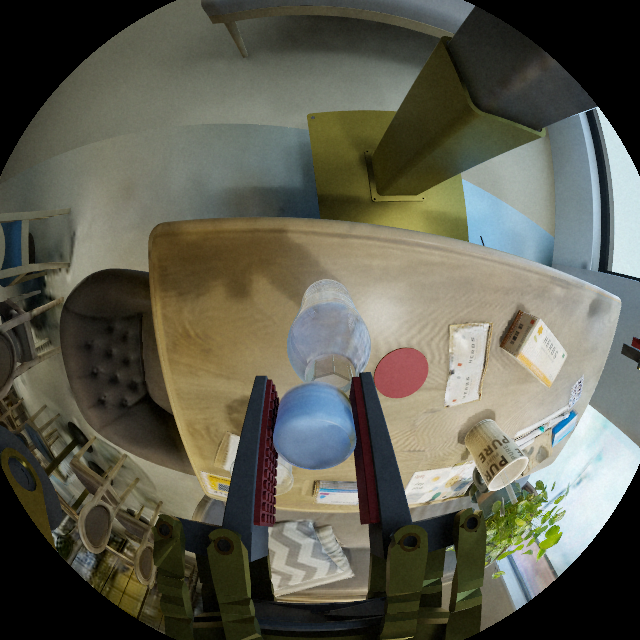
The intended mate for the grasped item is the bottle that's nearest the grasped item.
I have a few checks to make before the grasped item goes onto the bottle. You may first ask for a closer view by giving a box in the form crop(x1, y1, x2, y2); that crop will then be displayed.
crop(230, 350, 380, 500)
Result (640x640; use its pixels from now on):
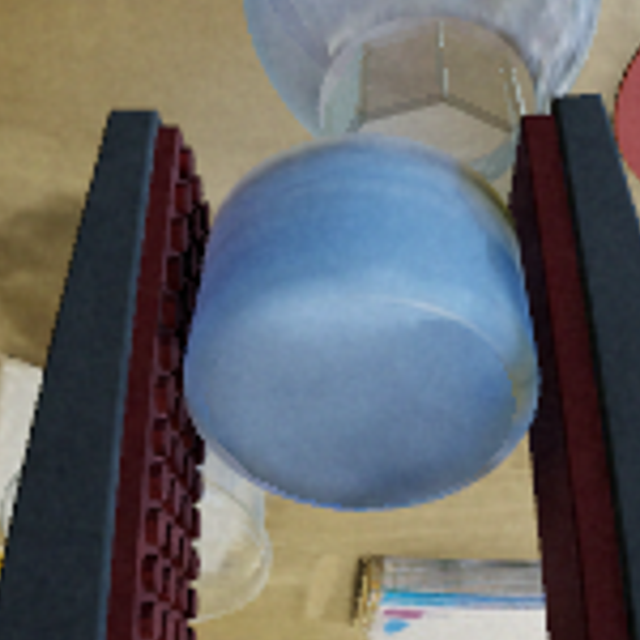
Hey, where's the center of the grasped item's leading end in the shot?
(363, 258)
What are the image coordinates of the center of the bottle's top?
(429, 191)
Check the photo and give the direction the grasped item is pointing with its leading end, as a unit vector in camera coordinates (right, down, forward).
[0.00, -0.28, 0.96]
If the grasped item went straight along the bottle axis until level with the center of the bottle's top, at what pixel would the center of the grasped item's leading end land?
(366, 182)
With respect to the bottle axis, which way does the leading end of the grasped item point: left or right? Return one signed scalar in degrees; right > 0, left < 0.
-1
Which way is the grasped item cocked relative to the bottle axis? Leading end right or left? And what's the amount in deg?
left, 1 degree
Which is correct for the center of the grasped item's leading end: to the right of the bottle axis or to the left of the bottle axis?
left
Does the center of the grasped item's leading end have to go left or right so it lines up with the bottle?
right
